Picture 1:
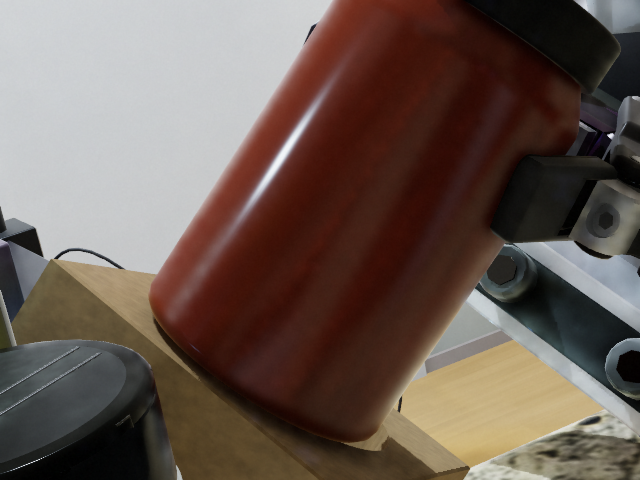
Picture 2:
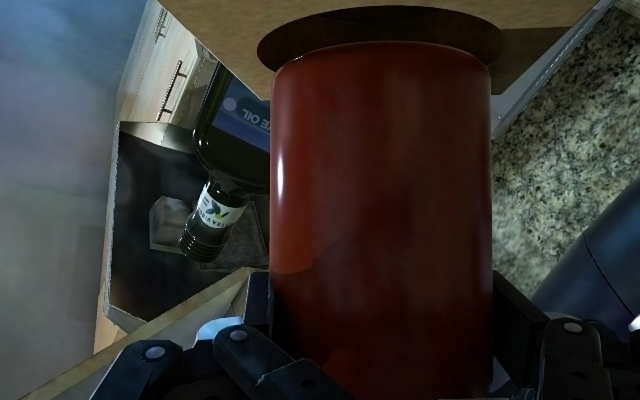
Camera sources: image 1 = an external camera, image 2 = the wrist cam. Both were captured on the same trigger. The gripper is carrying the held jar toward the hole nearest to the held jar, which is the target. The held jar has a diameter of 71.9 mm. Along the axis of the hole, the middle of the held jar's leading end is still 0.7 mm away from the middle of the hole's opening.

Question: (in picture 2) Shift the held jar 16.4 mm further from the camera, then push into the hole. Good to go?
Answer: No. That move goes the wrong way. Move the held jar 16.4 mm nearer to the camera. Then push it straight in.
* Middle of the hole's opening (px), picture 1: (280, 371)
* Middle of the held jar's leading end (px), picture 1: (256, 368)
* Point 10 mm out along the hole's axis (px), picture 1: (299, 342)
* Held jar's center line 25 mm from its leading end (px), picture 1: (307, 291)
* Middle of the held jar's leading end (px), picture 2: (377, 75)
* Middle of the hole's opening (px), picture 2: (377, 57)
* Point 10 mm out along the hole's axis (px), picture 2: (377, 90)
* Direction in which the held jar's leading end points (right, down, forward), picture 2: [0.00, -1.00, 0.03]
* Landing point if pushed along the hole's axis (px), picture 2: (377, 73)
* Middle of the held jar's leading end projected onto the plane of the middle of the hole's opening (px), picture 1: (255, 370)

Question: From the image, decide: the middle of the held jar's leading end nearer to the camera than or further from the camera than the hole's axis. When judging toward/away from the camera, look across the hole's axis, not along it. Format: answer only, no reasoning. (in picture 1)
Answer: Nearer

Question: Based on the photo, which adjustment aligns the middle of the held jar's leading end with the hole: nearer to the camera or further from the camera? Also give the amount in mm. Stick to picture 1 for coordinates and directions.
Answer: 15.3 mm further
